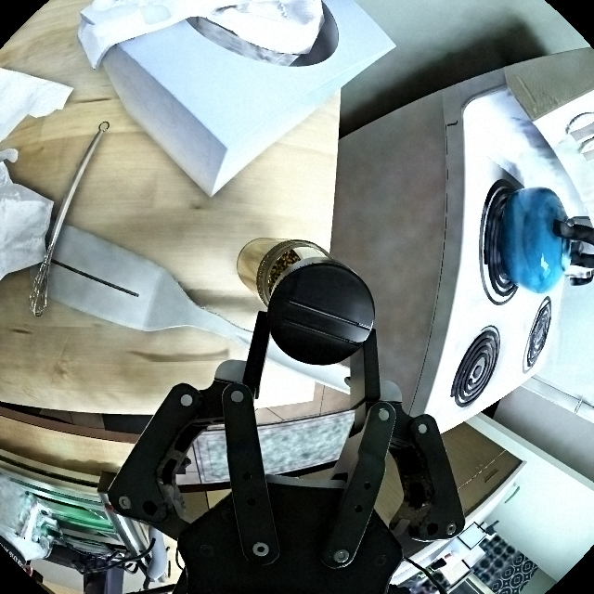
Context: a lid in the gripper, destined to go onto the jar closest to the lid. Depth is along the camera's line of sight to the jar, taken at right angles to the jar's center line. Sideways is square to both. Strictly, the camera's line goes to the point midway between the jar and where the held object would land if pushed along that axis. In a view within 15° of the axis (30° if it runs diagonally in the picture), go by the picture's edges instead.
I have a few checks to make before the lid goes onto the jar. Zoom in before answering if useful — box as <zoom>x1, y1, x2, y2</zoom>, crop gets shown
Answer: <zoom>240, 200, 430, 390</zoom>
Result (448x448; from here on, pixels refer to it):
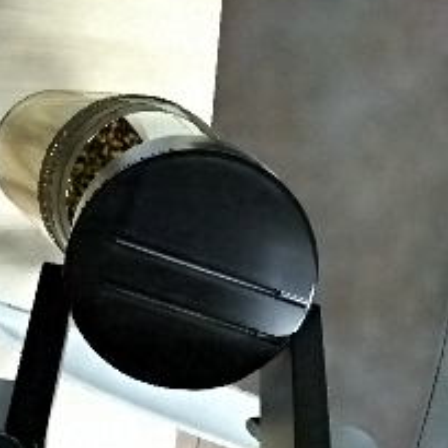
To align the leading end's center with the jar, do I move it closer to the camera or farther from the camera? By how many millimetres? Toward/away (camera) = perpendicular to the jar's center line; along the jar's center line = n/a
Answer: 7 mm closer
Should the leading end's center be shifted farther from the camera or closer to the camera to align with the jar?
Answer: Closer
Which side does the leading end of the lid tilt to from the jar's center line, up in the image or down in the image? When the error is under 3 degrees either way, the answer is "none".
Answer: Up
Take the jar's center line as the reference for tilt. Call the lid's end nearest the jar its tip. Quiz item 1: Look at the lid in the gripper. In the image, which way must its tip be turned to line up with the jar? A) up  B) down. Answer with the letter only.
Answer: B
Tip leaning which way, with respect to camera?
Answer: Away from the camera.
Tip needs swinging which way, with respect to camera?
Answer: Toward the camera.
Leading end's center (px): (184, 247)
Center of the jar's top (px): (152, 198)
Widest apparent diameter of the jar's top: 190 px
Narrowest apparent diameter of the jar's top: 173 px
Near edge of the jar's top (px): (69, 154)
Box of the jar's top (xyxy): [57, 101, 236, 289]
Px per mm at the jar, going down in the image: 4.3
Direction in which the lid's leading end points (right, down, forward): [-0.01, -0.27, 0.96]
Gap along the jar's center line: 13 mm
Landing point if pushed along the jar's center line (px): (161, 234)
